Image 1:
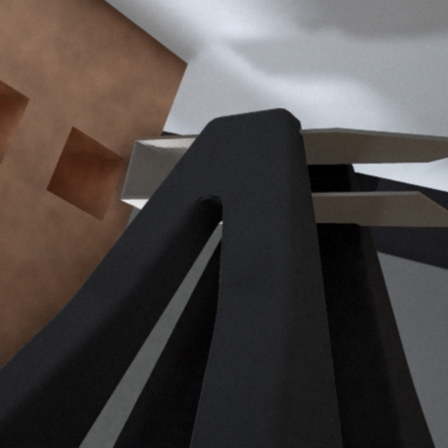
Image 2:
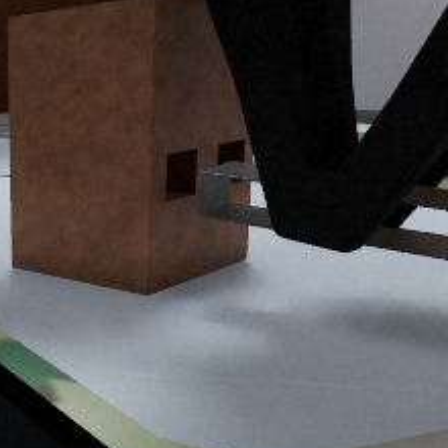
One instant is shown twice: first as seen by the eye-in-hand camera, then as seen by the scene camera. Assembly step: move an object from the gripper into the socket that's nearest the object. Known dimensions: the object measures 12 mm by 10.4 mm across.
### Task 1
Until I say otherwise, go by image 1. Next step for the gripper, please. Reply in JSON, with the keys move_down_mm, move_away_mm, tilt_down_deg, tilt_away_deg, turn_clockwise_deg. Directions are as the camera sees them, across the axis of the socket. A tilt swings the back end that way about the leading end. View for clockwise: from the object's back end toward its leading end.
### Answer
{"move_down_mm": -0.1, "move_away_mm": -5.3, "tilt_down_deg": 4, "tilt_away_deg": -1, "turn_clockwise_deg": 5}
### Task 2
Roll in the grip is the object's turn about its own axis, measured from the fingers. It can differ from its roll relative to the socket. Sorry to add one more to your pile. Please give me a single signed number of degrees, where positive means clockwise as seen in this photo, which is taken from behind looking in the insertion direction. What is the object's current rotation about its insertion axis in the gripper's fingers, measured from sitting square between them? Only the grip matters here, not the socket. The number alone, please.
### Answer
-6.6
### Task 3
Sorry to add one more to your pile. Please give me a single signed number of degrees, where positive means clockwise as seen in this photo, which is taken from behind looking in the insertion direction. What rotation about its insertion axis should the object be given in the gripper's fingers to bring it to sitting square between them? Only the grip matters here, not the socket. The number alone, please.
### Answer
6.6
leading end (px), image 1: [153, 180]
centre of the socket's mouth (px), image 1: [87, 174]
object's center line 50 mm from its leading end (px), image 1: [435, 176]
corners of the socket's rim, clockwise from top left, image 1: [72, 125], [126, 159], [102, 221], [46, 189]
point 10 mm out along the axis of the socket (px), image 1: [126, 177]
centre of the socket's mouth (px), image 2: [181, 175]
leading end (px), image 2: [213, 188]
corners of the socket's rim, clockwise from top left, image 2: [166, 154], [197, 148], [195, 194], [165, 202]
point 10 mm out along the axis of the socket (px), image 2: [224, 177]
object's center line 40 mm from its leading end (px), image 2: [434, 221]
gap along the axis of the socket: 10.4 mm
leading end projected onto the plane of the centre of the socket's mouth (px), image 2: [169, 185]
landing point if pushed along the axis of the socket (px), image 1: [111, 177]
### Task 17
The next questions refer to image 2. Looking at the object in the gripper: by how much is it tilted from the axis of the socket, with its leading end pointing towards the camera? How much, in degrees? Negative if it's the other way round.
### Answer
1.0
